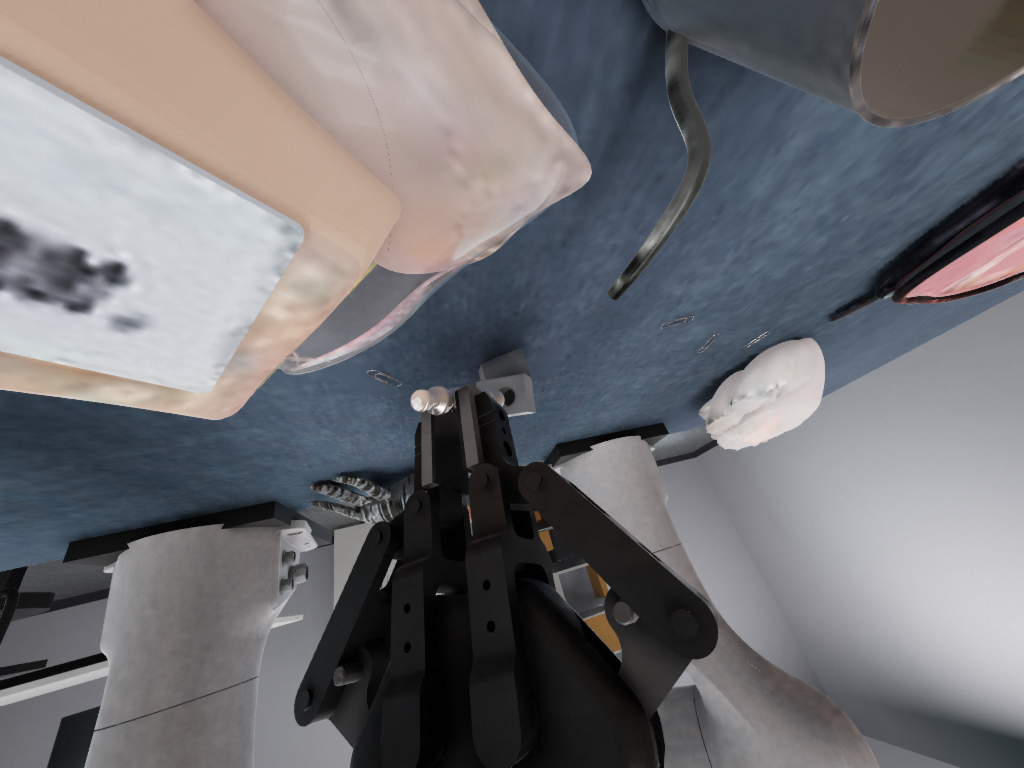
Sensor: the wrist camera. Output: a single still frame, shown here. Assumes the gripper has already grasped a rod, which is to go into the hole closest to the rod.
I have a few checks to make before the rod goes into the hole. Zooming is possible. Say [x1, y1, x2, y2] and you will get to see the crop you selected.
[450, 350, 550, 450]
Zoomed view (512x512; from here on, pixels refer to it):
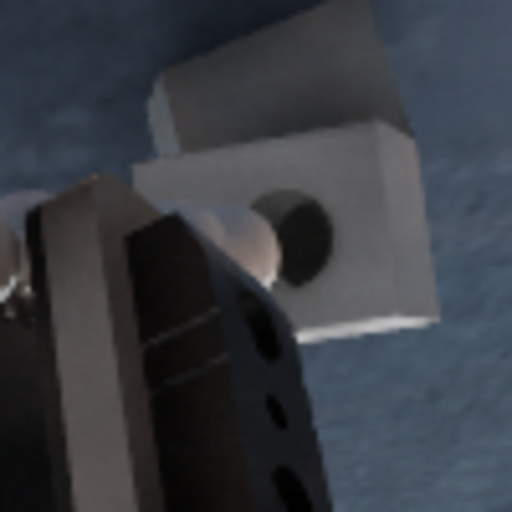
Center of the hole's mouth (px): [284, 238]
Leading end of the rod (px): [234, 255]
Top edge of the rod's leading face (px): [244, 206]
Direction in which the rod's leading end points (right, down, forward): [0.30, 0.04, 0.95]
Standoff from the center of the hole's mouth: 1.26 cm
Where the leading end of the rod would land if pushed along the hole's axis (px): [268, 262]

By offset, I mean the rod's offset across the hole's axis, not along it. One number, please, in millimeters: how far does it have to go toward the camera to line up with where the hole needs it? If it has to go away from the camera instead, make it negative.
+1.3 mm

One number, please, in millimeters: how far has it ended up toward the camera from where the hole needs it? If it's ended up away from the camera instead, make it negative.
-1.3 mm

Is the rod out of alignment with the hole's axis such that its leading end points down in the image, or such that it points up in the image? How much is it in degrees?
Up, 4 degrees

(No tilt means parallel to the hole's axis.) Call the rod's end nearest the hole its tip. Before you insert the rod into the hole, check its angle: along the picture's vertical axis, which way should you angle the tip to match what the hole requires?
Down

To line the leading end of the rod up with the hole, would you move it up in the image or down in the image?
Up

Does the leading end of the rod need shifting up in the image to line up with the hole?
Yes
